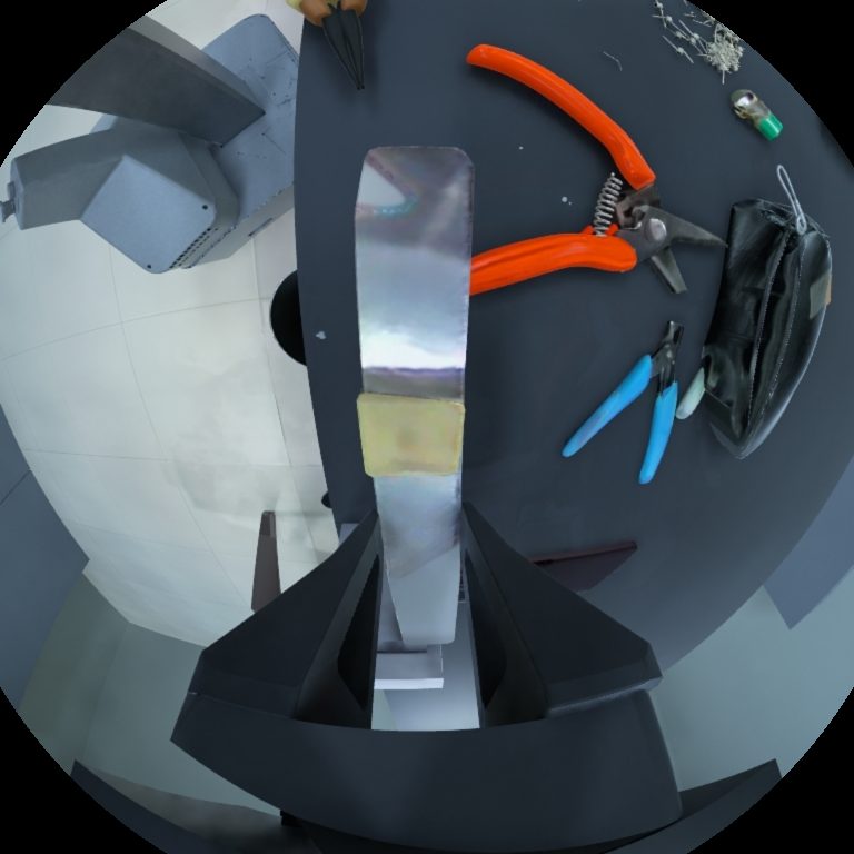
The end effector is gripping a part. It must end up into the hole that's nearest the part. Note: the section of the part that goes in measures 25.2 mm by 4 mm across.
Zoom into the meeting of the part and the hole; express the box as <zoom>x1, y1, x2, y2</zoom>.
<zoom>320, 530, 520, 730</zoom>
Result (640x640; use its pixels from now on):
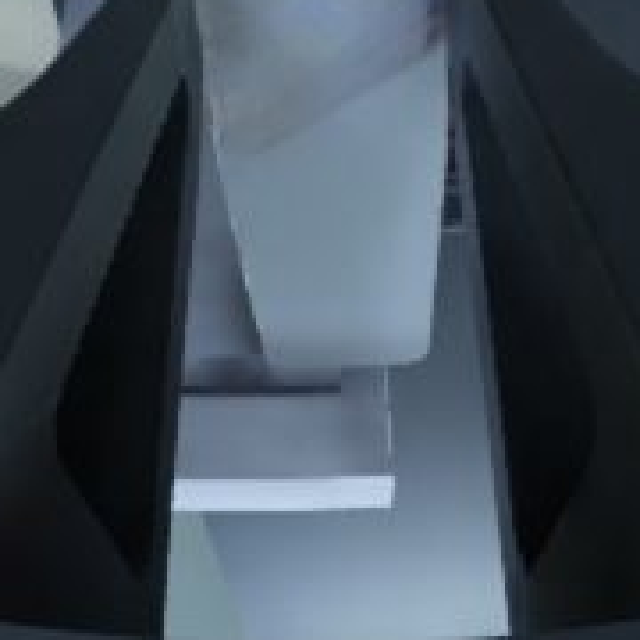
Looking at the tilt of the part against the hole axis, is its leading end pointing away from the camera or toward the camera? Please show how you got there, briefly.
If it were straight, the part would be seen about 23° from end-on
It's seen about 27° from end-on
Its rear end leans 27 - 23 = 4° away from the camera, so its leading end points toward the camera
Answer: Toward
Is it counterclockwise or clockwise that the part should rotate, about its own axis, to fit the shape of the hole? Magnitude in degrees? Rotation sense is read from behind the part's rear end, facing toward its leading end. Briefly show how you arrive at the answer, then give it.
Across its leading end, its midline runs from (271, 359) to (415, 355)
Matched to the hole, that would run from (271, 360) to (415, 354)
So it's rolled about 1° clockwise
Answer: Counterclockwise, 1°
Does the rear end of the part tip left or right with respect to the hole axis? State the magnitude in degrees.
0°
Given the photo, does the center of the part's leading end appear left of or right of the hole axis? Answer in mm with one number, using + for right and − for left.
14.8
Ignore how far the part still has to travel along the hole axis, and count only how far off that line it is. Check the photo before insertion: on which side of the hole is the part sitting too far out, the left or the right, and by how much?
The right, 14.8 mm
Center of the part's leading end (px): (343, 358)
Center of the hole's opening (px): (249, 375)
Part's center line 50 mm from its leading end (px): (335, 179)
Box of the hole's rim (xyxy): [158, 353, 341, 395]
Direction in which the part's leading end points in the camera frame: [0.02, 0.89, 0.46]
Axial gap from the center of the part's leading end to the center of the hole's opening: 2.1 mm
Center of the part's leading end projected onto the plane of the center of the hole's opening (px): (343, 363)
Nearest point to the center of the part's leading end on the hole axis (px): (248, 370)
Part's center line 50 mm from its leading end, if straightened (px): (339, 202)
